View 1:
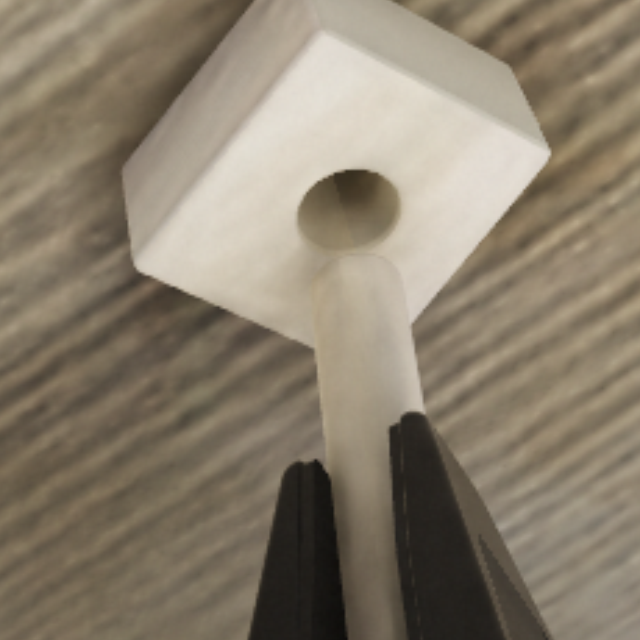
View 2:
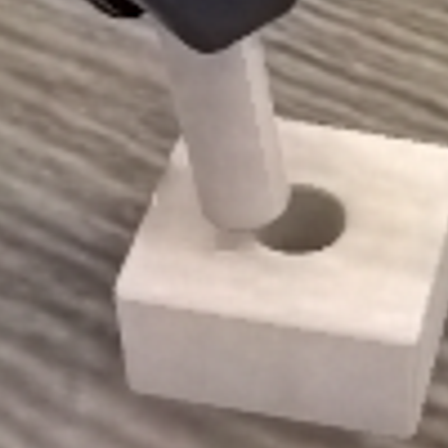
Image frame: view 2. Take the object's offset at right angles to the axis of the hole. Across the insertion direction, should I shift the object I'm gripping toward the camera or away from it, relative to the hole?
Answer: I should shift it away from the camera.
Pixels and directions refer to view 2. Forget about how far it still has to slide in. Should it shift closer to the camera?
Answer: No
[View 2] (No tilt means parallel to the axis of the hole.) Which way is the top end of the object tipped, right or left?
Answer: It's tipped left.
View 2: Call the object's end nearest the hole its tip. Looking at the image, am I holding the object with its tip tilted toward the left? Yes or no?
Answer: No
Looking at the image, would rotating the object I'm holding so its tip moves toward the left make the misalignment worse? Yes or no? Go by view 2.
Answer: No
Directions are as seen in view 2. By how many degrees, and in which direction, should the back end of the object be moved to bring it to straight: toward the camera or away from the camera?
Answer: 2°, toward the camera
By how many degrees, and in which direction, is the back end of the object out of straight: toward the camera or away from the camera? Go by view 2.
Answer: 2°, away from the camera
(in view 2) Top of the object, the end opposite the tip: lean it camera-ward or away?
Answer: Camera-ward
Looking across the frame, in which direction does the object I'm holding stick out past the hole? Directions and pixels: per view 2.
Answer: To the left.
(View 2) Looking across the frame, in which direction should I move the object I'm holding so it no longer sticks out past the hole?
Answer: To the right.
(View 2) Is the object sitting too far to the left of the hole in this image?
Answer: Yes
